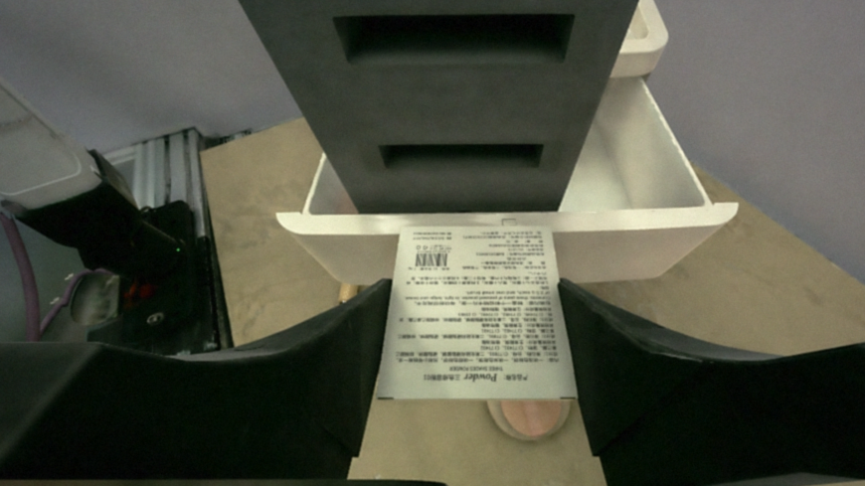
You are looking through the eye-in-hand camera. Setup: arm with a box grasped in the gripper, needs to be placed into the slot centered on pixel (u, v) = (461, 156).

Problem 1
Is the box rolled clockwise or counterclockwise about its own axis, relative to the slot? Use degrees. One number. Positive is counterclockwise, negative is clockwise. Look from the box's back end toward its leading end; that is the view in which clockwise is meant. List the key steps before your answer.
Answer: Across its leading end, its midline runs from (403, 233) to (548, 232)
Matched to the slot, that would run from (403, 233) to (548, 232)
So it's rolled about 0°
Answer: 0
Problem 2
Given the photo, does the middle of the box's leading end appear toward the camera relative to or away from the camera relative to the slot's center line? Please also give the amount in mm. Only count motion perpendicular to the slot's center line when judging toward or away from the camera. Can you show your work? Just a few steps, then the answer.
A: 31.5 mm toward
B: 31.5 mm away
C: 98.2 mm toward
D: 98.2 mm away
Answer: Leading end at (475, 233), slot at (461, 156)
Gap along the axis ≈ 24.6 mm
Pushed straight in, it lands at (475, 196)
Its miss has a component of 39.4 px away from the camera
Scale that way ≈ 1.25 px/mm
Offset = 39.4 / 1.25 = 31.5 mm
Answer: B
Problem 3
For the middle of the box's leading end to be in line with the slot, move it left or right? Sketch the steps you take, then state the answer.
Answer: Leading end at (475, 233), slot at (461, 156)
Gap along the axis ≈ 24.6 mm
Pushed straight in, it lands at (475, 196)
Its miss has a component of 14.6 px right
Scale that way ≈ 1.87 px/mm
Offset = 14.6 / 1.87 = 7.8 mm
Answer: Left
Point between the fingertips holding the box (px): (476, 273)
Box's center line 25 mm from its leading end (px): (475, 277)
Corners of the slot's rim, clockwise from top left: (377, 144), (544, 143), (538, 167), (385, 168)
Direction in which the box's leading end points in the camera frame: [0.00, -0.85, 0.53]
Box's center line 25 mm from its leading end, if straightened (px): (475, 276)
